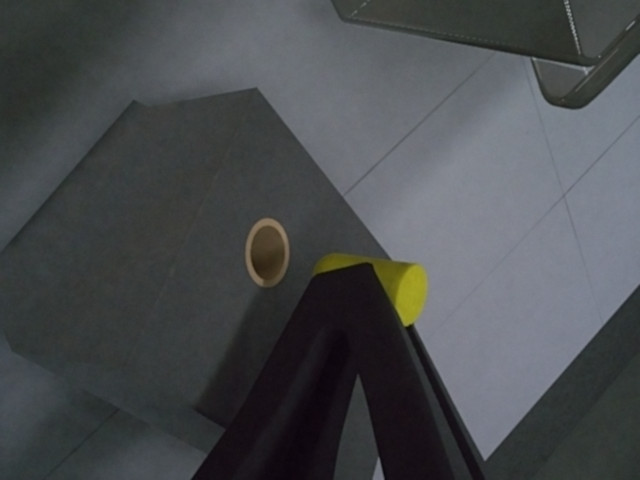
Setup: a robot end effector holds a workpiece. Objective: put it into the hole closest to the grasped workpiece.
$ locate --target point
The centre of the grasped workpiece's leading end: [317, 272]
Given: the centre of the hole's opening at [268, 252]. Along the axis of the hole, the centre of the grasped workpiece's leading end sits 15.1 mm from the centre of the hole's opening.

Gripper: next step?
Swing the workpiece's rear end 10° up in the image, pivoting on its leading end. Move the workpiece 4.4 mm up in the image and 0.8 mm farther from the camera. Then slide it straight in.
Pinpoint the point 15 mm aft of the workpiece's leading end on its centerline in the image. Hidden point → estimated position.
[373, 286]
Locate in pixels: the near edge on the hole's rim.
[250, 252]
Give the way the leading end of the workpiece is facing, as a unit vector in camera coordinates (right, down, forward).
[-0.79, -0.16, 0.58]
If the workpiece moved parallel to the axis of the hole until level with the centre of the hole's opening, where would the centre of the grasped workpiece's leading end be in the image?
[265, 271]
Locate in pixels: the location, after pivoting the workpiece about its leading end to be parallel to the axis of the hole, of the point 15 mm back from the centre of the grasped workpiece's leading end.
[375, 273]
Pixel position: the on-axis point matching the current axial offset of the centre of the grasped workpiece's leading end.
[319, 253]
